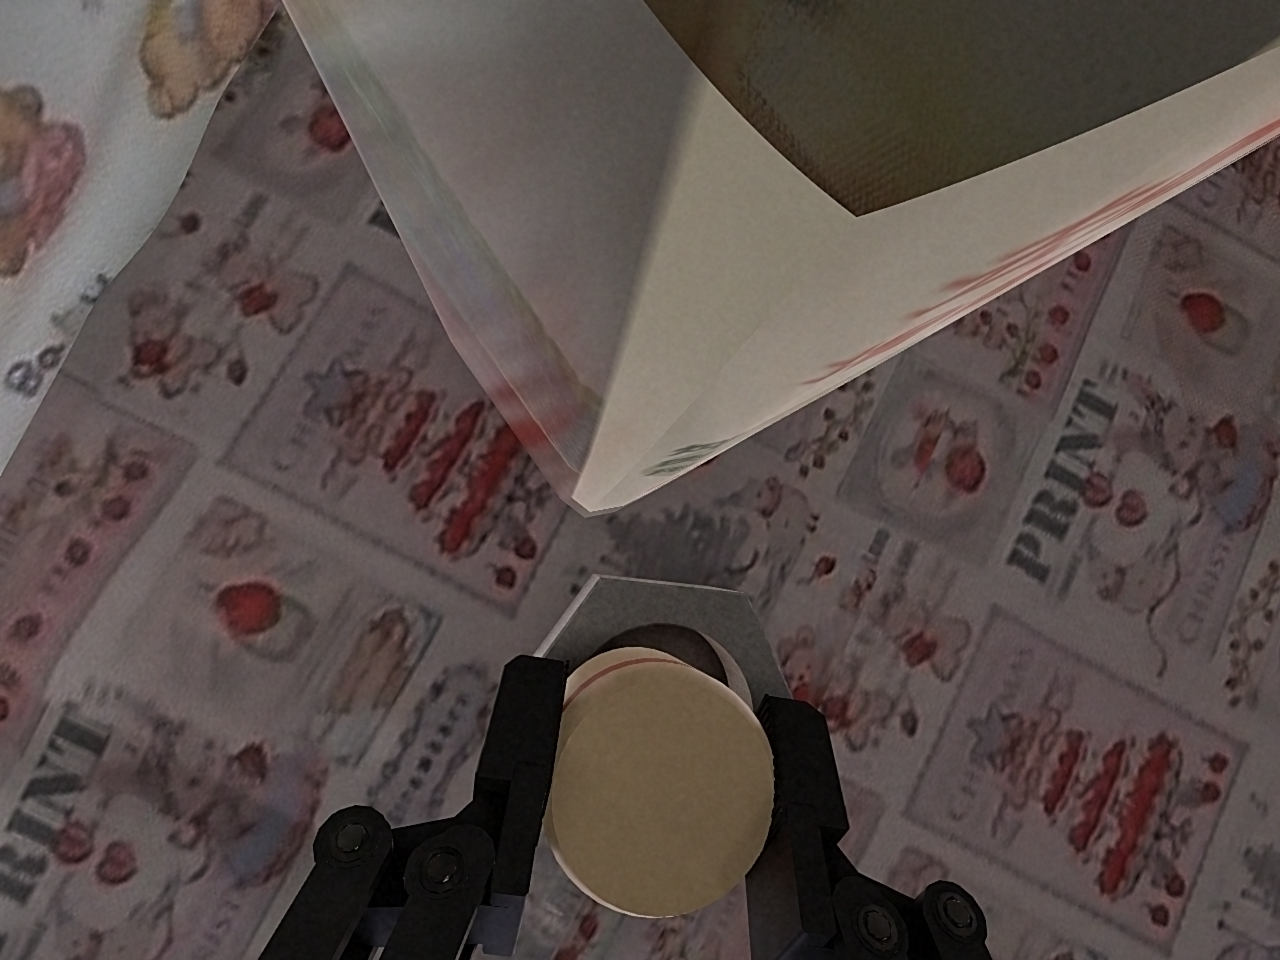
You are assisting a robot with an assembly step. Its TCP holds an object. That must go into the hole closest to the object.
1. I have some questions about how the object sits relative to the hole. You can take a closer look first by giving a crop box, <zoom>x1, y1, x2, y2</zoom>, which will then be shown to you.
<zoom>300, 510, 750, 960</zoom>
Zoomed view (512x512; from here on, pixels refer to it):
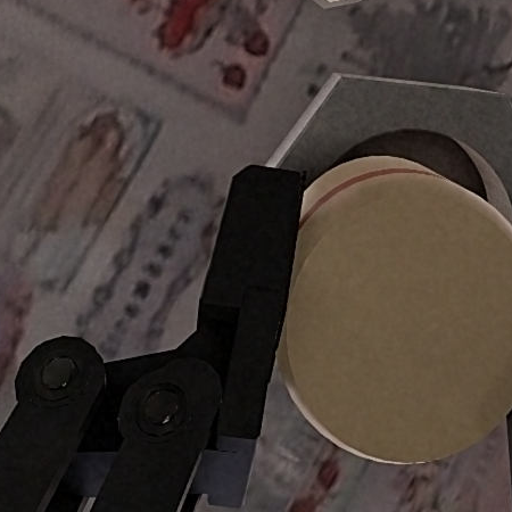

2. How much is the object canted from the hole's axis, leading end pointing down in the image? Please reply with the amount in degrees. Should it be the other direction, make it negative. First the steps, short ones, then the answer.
Leading end at (379, 258)
30 mm back along its center line: (411, 322)
If it were straight, that would be at (405, 327)
The difference has a component of 5.1 px up in the image
At about 9.46 px/mm, that's 5.1 / 9.46 = 0.5 mm
Its tail end leans asin(0.5 / 30) = 1° that way, so its leading end points down in the image
Final answer: 1

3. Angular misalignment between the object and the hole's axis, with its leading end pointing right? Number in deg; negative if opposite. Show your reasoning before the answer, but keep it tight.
Leading end at (379, 258)
30 mm back along its center line: (411, 322)
If it were straight, that would be at (405, 327)
The difference has a component of 6.5 px right
At about 8.97 px/mm, that's 6.5 / 8.97 = 0.7 mm
Its tail end leans asin(0.7 / 30) = 1° that way, so its leading end points left
Final answer: -1

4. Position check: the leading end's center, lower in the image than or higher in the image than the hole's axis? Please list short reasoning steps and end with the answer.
Leading end at (379, 258), hole at (410, 237)
Gap along the axis ≈ 6.3 mm
Pushed straight in, it lands at (375, 248)
Its miss has a component of 10.0 px down in the image
Scale that way ≈ 6.6 px/mm
Offset = 10.0 / 6.6 = 1.5 mm
Final answer: Lower
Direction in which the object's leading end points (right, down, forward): [-0.13, 0.13, 0.98]
